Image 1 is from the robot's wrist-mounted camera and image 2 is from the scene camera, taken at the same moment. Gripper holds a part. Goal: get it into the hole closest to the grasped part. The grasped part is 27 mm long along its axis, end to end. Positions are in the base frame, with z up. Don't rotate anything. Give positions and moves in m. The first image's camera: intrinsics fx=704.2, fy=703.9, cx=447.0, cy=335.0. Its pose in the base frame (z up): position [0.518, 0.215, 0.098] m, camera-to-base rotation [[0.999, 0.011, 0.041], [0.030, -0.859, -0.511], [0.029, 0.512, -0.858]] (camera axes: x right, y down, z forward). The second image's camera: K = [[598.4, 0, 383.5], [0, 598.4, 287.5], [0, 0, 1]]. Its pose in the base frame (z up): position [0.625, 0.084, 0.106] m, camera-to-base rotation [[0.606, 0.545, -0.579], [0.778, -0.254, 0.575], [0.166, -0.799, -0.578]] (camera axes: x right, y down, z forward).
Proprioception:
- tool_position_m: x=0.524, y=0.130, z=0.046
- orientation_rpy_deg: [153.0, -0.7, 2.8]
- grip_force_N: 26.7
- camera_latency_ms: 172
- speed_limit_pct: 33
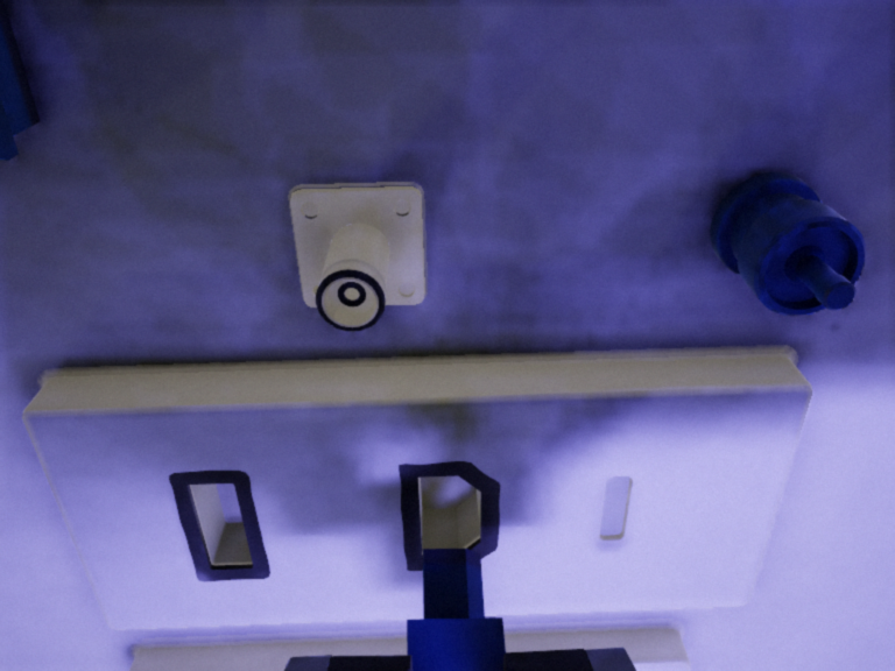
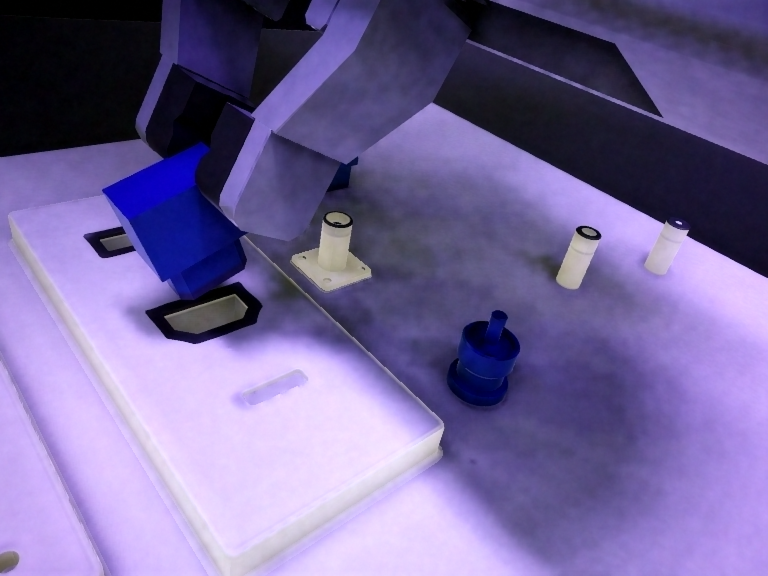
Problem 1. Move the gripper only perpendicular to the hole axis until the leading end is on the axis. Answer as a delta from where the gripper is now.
x=0.000, y=0.000, z=0.000
